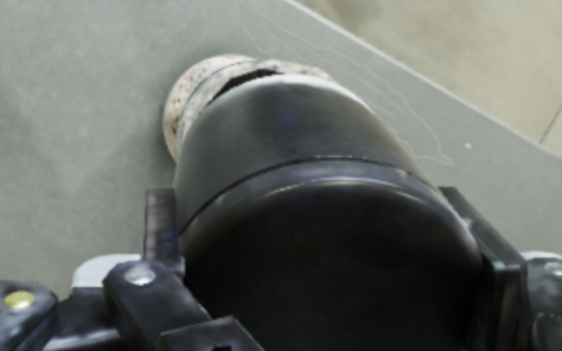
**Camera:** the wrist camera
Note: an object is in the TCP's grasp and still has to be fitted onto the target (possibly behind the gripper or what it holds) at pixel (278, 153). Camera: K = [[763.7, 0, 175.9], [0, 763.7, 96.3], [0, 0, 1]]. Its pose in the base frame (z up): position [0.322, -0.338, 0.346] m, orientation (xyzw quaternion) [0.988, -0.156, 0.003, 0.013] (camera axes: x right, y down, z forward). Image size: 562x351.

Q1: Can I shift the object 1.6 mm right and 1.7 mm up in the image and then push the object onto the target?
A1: Not yet. Swing the object's tail end 26° up in the image, pivoting on its leading end. Then make that move, and slide it straight on.
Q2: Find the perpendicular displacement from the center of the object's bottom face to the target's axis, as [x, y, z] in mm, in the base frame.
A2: [2.1, 1.1, 0.0]
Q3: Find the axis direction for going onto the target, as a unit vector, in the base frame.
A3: [0.00, 0.00, -1.00]
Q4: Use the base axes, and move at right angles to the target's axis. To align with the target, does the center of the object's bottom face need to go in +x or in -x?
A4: +x
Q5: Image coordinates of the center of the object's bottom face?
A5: (281, 166)
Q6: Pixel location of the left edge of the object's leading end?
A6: (176, 167)
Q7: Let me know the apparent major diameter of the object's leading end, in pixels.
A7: 210 px
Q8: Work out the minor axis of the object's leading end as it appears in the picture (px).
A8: 175 px
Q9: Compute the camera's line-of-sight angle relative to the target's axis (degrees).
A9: 10°
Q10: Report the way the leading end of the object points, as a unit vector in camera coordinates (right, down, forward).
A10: [-0.02, -0.45, 0.89]
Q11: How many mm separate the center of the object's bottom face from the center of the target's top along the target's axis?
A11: Unclear when looking along the axis: probably 6 to 27 mm. A side view would settle it.
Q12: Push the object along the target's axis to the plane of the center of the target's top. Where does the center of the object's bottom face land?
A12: (272, 159)
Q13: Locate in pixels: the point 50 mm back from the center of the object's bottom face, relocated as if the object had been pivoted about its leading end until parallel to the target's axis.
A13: (323, 199)
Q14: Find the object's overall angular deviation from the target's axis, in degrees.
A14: 26°
